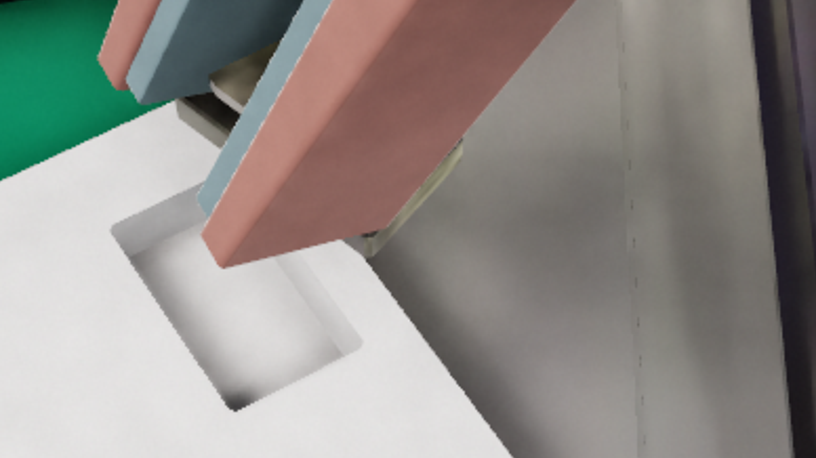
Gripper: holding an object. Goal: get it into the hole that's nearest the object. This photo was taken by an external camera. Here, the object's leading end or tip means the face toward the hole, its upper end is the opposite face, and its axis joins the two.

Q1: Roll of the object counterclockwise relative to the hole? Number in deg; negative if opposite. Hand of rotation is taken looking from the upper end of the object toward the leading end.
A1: 18
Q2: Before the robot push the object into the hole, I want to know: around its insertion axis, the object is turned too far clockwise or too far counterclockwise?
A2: Too far counterclockwise
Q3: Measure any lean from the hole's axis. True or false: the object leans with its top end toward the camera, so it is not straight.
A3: True
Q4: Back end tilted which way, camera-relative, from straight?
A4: Toward the camera.
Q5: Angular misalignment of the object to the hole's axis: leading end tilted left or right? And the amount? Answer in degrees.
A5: 3° right
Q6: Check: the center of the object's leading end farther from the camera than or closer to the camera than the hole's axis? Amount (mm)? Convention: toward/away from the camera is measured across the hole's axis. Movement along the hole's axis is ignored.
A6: 4.3 mm farther
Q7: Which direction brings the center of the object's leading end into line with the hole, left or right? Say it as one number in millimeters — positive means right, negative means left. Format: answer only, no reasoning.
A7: -8.6
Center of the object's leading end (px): x=317, y=135
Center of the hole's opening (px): x=234, y=285
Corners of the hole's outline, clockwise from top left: x=106, y=227, x=236, y=165, x=366, y=345, x=231, y=414
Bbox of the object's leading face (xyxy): [173, 16, 465, 261]
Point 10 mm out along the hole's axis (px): x=234, y=235
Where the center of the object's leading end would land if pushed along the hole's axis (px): x=310, y=255
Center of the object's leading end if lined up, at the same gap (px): x=233, y=166
